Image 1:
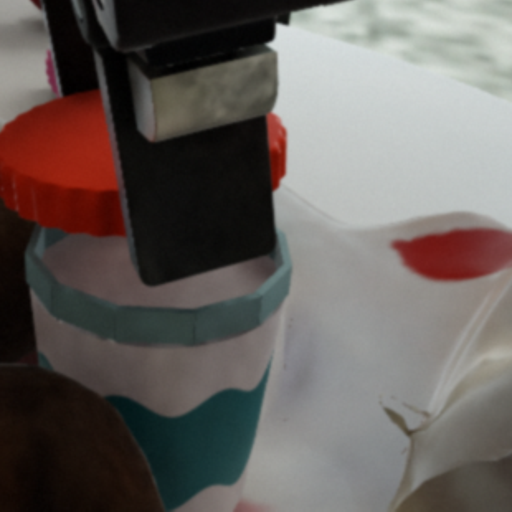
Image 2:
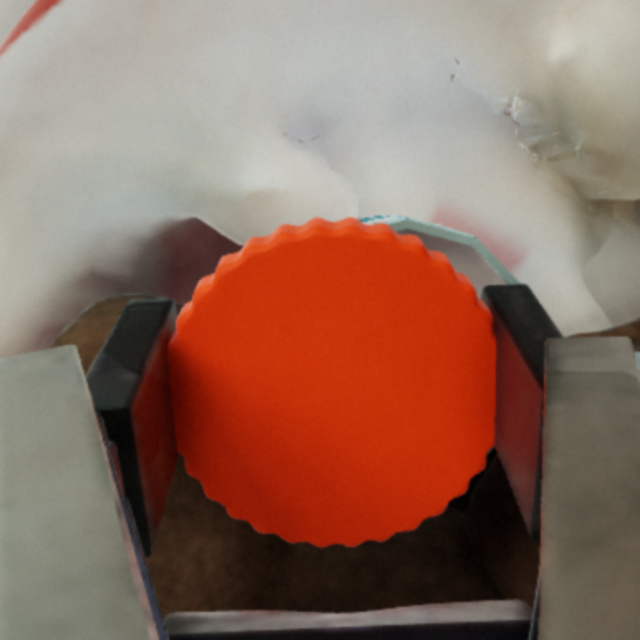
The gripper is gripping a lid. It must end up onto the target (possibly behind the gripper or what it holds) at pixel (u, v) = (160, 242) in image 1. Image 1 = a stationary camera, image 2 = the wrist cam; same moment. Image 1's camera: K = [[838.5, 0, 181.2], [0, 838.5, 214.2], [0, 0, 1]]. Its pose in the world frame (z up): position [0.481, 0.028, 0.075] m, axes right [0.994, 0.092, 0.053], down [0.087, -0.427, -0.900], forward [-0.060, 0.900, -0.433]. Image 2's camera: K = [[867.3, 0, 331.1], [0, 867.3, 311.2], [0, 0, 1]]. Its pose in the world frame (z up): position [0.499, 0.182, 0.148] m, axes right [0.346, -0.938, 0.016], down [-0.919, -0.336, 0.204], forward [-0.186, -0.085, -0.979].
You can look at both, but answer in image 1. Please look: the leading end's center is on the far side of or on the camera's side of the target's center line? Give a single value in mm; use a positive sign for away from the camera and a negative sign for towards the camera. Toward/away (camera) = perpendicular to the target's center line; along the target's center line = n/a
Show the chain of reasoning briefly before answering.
Image 1: leading end at (141, 170), target at (160, 242)
Image 2: leading end at (334, 378), target at (404, 358)
Let g be the gap along the axis, d the offset away from image 1's camera, and s the offset to the right in image 1
s ≈ -3.8 mm
In image 1 it looks 12.8 mm out along the axis: 0.89 g + 0.46 d + 0.01 s = 12.8
In image 2 it looks -11.3 mm across the axis (right is positive): -0.82 d + 0.58 s = -11.3
Solving: g = 8.7 mm, d = 11.1 mm
Final answer: 11.1
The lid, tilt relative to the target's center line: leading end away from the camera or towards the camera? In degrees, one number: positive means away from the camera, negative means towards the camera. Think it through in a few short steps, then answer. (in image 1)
Leading end at (141, 170)
10 mm back along its center line: (137, 117)
If it were straight, that would be at (143, 117)
The difference has a component of 0.5 px towards the camera
At about 1.89 px/mm, that's 0.5 / 1.89 = 0.3 mm
Its tail end leans asin(0.3 / 10) = 2° that way, so its leading end points away from the camera
Final answer: 2
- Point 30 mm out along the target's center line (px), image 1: (168, 73)
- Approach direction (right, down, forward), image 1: [-0.05, 0.90, 0.43]
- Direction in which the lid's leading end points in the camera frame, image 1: [0.04, 0.89, 0.46]
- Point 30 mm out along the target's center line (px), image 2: (426, 416)
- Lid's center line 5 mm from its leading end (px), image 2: (335, 391)
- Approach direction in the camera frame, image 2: [-0.02, -0.20, 0.98]
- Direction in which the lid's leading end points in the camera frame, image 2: [-0.02, -0.30, 0.95]
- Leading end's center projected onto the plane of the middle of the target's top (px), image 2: (333, 364)
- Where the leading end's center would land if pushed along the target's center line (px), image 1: (140, 213)
